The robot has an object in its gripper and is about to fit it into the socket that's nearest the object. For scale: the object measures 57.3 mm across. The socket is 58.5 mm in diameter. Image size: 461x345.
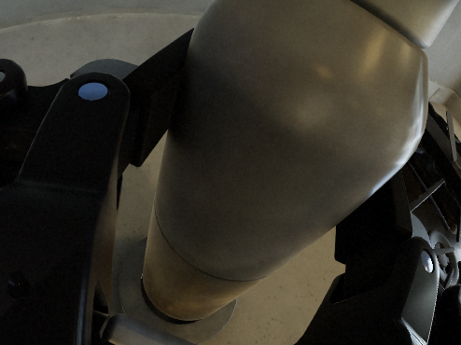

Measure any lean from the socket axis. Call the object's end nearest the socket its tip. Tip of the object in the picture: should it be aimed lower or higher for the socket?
higher
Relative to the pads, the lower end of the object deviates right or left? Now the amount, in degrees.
right, 2.4°
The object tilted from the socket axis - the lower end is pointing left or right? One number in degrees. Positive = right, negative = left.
+0.8
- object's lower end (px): (186, 277)
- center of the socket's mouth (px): (180, 285)
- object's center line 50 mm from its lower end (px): (205, 247)
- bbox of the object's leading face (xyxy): [142, 238, 227, 320]
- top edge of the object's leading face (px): (188, 238)
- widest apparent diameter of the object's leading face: 87 px
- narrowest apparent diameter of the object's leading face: 80 px
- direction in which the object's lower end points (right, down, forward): [-0.29, 0.55, 0.78]
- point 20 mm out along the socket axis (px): (185, 278)
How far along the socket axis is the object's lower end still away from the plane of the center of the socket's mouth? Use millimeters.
Hard to tell at this size: roughly 18 to 39 mm. A closer look would settle it.
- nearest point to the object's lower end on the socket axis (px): (187, 277)
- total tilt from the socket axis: 3.0°
